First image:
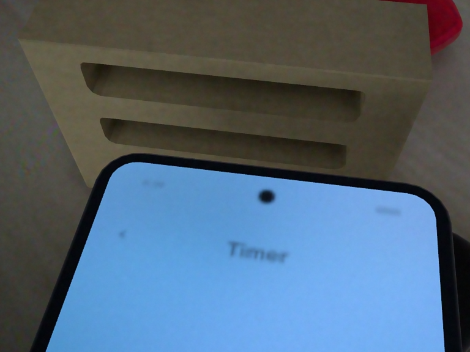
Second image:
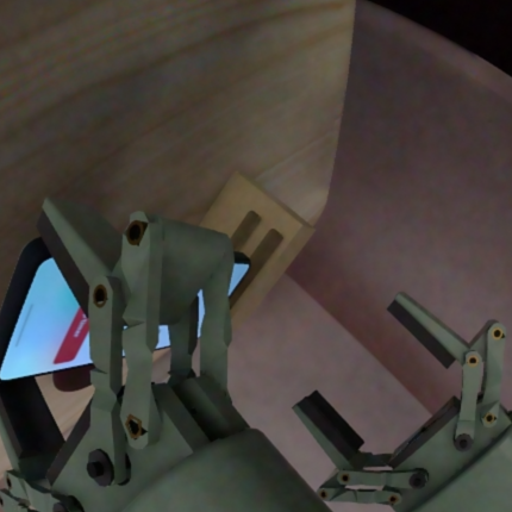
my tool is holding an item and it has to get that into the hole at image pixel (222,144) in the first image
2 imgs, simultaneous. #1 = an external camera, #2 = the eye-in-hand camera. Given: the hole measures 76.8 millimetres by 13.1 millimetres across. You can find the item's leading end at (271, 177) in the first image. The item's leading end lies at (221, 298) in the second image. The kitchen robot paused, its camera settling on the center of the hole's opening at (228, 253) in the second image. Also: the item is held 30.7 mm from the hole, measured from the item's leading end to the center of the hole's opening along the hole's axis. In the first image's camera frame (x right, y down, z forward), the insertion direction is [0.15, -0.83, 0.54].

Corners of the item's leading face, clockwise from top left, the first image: (123, 147), (430, 182), (417, 207), (132, 173)
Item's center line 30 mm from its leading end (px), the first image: (251, 304)
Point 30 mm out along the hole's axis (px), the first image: (204, 229)
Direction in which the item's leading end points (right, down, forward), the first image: [0.16, -0.81, 0.56]
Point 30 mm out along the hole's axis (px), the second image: (206, 251)
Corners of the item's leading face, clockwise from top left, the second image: (242, 255), (253, 265), (201, 337), (192, 327)
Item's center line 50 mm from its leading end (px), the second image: (177, 302)
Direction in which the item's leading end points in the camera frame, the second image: [0.57, -0.02, 0.82]
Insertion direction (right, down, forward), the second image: [0.60, -0.01, 0.80]
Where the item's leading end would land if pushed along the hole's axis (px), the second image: (243, 296)
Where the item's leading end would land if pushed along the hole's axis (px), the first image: (284, 78)
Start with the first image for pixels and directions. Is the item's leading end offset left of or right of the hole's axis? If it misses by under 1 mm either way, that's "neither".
Right
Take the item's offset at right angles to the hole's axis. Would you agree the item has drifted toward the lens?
Yes
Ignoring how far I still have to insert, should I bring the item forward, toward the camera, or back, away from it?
I should bring it back.
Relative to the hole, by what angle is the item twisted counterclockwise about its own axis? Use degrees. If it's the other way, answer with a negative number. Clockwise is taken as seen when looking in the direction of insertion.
1
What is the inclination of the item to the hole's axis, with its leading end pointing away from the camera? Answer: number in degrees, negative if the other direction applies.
1
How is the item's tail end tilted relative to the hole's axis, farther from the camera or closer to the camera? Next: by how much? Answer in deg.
Closer, 1°
